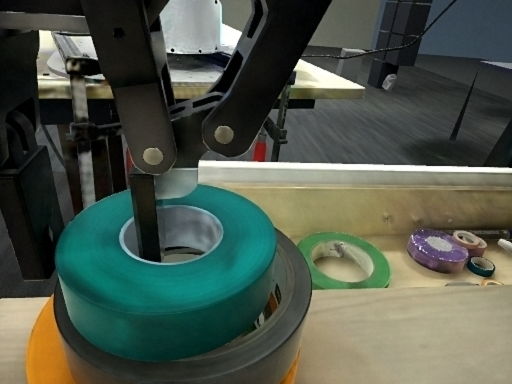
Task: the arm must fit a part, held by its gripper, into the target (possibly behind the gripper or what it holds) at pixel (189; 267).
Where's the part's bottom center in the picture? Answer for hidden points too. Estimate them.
[175, 274]
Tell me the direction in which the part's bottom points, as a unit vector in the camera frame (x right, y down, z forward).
[-0.07, 0.87, 0.49]
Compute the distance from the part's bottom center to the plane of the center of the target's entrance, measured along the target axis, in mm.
1.2 mm
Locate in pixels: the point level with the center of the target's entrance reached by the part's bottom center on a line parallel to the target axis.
[175, 276]
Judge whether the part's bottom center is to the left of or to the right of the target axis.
Left
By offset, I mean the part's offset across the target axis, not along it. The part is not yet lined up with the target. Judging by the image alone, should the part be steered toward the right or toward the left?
Toward the right
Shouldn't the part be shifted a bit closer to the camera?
No
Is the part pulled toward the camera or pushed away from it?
pulled
